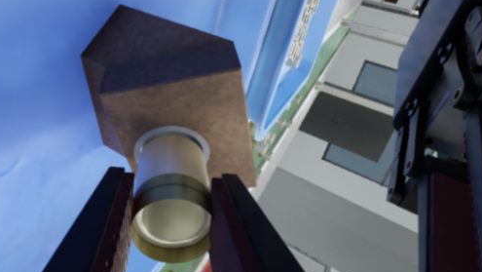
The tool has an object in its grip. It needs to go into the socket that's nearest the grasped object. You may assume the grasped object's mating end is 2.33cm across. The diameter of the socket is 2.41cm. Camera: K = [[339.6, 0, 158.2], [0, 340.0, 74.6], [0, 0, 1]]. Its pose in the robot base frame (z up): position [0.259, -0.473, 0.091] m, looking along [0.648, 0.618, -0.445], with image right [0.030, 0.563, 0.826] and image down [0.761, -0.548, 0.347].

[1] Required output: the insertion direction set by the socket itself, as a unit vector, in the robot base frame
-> [0.10, 0.83, -0.54]
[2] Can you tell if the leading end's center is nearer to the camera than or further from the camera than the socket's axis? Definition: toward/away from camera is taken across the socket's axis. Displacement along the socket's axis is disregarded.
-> nearer
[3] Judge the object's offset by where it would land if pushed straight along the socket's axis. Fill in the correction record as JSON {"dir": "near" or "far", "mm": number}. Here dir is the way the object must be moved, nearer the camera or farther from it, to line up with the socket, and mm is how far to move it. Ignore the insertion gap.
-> {"dir": "far", "mm": 5.8}
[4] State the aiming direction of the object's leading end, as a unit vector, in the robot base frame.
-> [0.31, 0.79, -0.53]
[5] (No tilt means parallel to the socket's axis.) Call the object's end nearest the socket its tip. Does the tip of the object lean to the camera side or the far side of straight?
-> It leans to the far side, by 12°.
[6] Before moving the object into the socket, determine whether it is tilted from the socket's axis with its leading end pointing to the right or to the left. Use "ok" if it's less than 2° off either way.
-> ok
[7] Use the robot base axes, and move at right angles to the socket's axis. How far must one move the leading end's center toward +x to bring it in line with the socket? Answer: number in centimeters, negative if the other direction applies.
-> 0.58
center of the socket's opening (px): (171, 154)
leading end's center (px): (171, 163)
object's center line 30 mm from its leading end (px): (173, 232)
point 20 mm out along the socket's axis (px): (172, 199)
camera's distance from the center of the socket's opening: 13.3 cm
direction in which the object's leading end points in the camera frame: [0.02, -0.38, 0.93]
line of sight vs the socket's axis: 48°
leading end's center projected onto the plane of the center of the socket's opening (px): (171, 143)
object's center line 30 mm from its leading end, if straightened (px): (172, 247)
